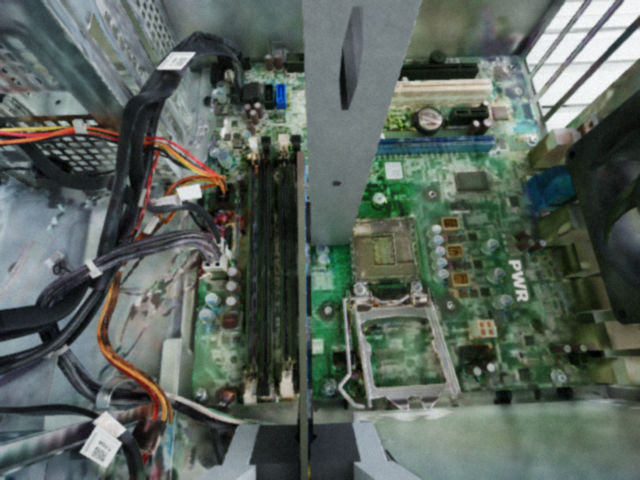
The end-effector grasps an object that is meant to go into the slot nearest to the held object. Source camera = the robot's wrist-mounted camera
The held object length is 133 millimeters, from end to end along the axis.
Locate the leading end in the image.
(302, 167)

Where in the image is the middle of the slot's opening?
(350, 67)

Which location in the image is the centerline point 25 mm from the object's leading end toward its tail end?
(304, 281)

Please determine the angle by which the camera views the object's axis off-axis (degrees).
79

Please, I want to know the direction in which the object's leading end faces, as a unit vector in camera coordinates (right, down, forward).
[-0.01, -1.00, -0.02]

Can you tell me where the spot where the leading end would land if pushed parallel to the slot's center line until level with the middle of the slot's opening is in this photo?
(299, 65)

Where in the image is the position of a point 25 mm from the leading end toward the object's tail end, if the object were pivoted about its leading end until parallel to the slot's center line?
(306, 279)

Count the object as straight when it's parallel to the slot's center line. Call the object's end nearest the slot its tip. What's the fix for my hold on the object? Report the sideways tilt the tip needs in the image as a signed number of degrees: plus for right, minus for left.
-3°

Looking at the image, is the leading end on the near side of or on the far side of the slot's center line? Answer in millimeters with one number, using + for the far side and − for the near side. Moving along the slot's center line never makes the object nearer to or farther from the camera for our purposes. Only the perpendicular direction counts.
-1.9

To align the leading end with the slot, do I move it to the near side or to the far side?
Far side

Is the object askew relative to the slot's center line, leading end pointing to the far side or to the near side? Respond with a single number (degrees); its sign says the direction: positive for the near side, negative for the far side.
19
